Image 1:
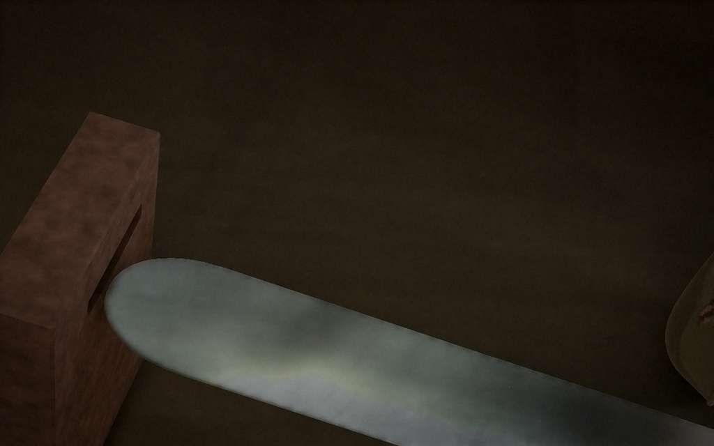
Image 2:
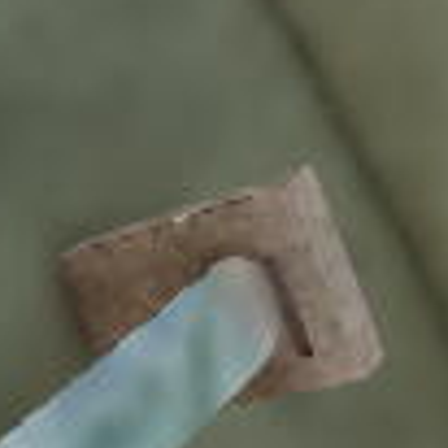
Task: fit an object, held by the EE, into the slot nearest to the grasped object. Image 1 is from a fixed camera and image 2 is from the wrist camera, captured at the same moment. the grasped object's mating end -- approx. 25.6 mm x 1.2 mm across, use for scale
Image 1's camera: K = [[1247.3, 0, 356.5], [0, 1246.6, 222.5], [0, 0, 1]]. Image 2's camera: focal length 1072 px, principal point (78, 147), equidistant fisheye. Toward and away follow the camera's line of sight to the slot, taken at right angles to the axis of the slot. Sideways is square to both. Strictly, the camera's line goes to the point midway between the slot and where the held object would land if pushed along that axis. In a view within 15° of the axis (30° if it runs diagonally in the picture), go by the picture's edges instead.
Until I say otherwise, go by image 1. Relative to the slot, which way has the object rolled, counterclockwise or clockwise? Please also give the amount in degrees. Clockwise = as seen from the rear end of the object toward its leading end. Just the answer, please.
0 degrees

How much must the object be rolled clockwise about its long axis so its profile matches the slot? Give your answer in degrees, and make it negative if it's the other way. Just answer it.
0
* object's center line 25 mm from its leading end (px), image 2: (223, 330)
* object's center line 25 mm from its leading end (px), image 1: (228, 328)
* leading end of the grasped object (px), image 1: (107, 288)
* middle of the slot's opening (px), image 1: (115, 258)
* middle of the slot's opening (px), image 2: (286, 307)
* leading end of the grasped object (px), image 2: (271, 286)

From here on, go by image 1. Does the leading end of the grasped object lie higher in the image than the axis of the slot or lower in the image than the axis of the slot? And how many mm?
lower, 6.2 mm

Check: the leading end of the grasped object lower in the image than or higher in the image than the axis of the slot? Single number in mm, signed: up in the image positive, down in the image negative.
-6.2

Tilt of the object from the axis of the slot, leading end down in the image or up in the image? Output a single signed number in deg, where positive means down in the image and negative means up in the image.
-1

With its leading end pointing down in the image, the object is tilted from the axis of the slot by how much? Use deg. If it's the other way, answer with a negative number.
-1

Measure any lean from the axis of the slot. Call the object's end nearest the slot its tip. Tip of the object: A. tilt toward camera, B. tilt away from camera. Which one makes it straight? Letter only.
B
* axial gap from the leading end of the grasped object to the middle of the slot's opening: 1.1 mm
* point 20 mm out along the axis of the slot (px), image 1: (210, 287)
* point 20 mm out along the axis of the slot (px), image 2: (254, 339)

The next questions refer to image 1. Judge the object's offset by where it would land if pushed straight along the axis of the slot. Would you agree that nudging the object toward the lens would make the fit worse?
Yes

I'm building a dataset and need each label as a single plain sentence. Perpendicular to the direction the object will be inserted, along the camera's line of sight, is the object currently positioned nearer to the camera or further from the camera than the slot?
It is positioned nearer to the camera.
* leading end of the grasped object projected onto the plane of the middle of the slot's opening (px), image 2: (272, 284)
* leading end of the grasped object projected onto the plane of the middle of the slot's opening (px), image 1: (102, 286)
